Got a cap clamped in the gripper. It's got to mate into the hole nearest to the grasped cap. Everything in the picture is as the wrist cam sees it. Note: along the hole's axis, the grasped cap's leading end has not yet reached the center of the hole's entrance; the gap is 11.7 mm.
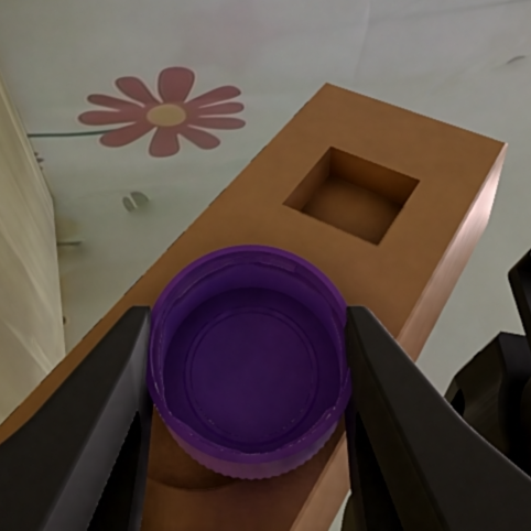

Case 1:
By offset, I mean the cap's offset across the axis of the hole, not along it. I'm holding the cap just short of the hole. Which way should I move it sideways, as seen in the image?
Left.
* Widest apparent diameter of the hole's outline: 193 px
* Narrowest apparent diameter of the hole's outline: 175 px
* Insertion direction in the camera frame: [0.03, 0.79, 0.61]
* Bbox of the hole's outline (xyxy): [106, 312, 296, 489]
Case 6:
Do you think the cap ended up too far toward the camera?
Yes
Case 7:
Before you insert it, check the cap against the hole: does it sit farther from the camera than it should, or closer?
Closer
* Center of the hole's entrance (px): (202, 392)
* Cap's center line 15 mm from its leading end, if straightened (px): (249, 318)
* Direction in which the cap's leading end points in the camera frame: [0.02, 0.57, 0.82]
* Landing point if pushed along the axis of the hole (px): (253, 411)
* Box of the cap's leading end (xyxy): [156, 283, 346, 480]
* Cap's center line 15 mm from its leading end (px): (250, 347)
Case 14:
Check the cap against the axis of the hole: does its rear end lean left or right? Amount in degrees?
Left, 1°
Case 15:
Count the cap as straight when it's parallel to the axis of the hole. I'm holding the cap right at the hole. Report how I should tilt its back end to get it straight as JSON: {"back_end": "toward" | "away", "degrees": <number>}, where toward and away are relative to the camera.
{"back_end": "away", "degrees": 18}
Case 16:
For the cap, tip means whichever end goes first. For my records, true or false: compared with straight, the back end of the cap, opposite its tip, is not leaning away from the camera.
True
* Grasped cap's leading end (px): (251, 374)
